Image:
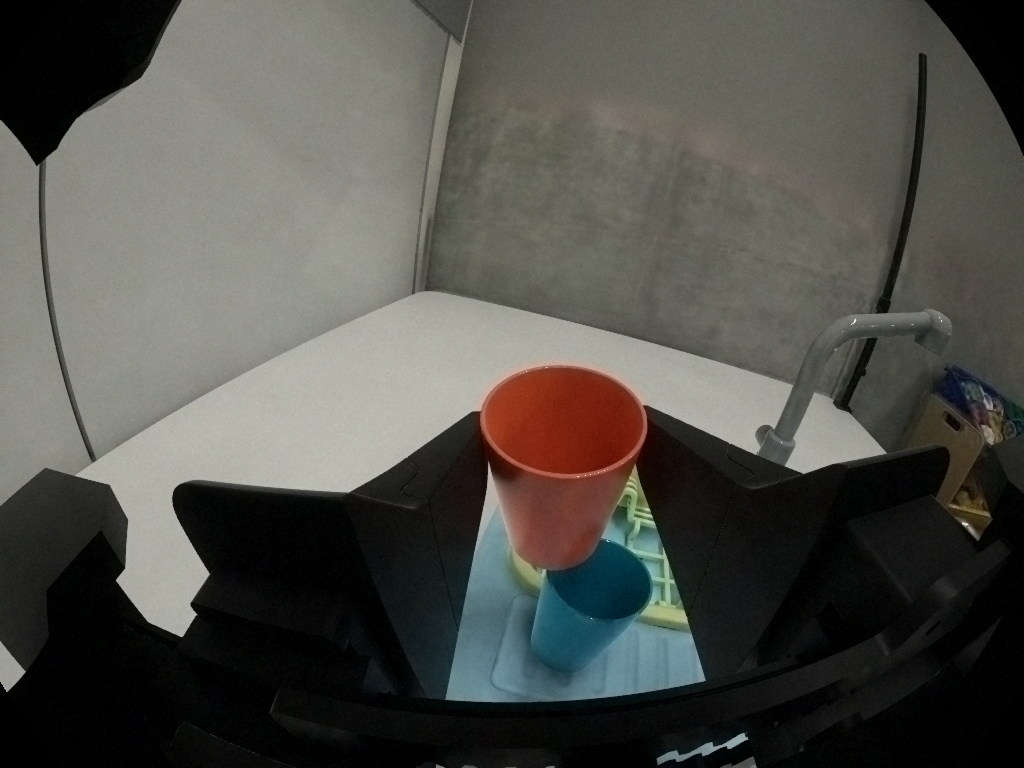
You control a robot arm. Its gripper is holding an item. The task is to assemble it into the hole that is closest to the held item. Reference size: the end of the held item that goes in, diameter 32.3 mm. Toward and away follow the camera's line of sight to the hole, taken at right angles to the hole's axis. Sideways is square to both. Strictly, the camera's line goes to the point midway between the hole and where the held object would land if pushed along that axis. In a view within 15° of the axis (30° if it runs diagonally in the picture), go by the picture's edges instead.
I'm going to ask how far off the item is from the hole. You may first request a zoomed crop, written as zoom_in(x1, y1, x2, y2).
zoom_in(310, 370, 700, 760)
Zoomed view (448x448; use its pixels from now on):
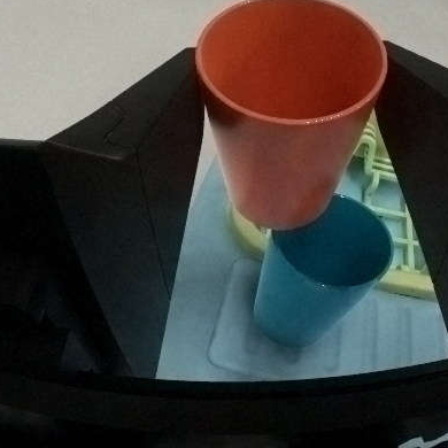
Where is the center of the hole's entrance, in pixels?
(334, 236)
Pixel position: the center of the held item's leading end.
(280, 184)
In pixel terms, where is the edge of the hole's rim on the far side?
(347, 198)
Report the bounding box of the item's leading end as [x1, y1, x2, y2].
[227, 143, 332, 231]
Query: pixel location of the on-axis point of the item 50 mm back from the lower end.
(291, 59)
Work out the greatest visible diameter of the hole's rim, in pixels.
119 px
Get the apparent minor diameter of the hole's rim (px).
87 px
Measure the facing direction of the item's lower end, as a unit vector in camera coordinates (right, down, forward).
[0.03, 0.80, 0.60]
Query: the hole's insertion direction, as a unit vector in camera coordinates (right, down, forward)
[-0.17, 0.89, 0.42]
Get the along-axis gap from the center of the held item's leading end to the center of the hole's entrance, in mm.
16.7 mm
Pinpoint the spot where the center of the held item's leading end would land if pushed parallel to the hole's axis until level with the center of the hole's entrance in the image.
(268, 220)
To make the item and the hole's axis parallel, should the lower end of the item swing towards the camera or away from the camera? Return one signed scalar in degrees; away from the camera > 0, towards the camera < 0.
-15
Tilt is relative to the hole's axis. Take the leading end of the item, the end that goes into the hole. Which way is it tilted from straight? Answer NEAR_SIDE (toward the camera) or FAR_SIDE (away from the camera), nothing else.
FAR_SIDE
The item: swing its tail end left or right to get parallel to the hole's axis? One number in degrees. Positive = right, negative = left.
5
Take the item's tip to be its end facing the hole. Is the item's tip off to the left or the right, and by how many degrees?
The right, 5°
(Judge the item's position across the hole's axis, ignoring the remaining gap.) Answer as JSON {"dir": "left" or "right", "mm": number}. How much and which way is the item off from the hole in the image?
{"dir": "left", "mm": 21.5}
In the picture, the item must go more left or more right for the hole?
More right
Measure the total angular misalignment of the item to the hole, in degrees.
16 deg
